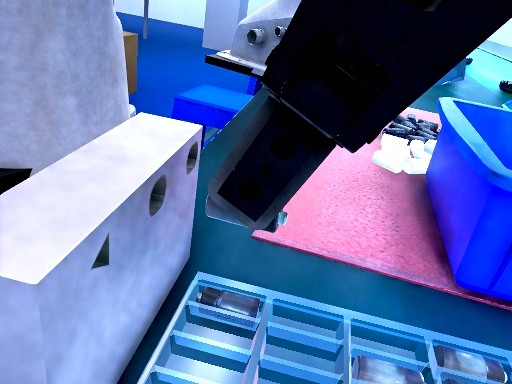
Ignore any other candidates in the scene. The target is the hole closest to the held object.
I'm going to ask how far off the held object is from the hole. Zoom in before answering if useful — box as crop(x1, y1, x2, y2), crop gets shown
crop(140, 50, 380, 290)
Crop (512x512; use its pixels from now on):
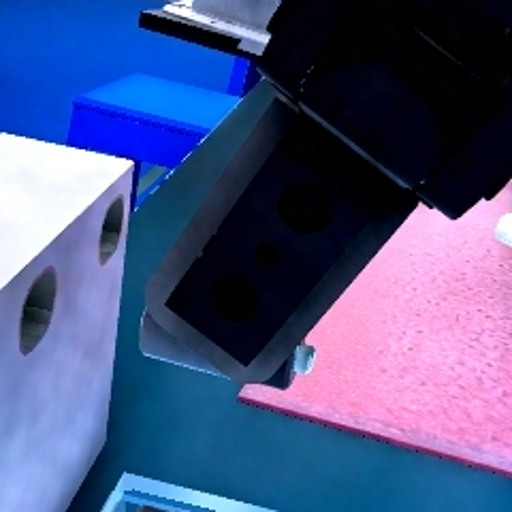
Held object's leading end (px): (152, 318)
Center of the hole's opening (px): (38, 310)
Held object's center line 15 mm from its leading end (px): (242, 342)
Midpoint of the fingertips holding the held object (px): (243, 283)
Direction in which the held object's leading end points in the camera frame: [-0.95, -0.25, 0.19]
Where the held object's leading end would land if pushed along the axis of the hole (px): (46, 293)
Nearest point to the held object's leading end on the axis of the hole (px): (146, 335)

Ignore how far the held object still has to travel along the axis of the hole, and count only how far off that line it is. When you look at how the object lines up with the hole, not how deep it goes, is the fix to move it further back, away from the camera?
No

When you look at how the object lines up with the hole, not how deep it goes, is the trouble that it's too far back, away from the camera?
Yes

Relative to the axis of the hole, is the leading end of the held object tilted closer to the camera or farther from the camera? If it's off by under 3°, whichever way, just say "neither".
Farther
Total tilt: 6°
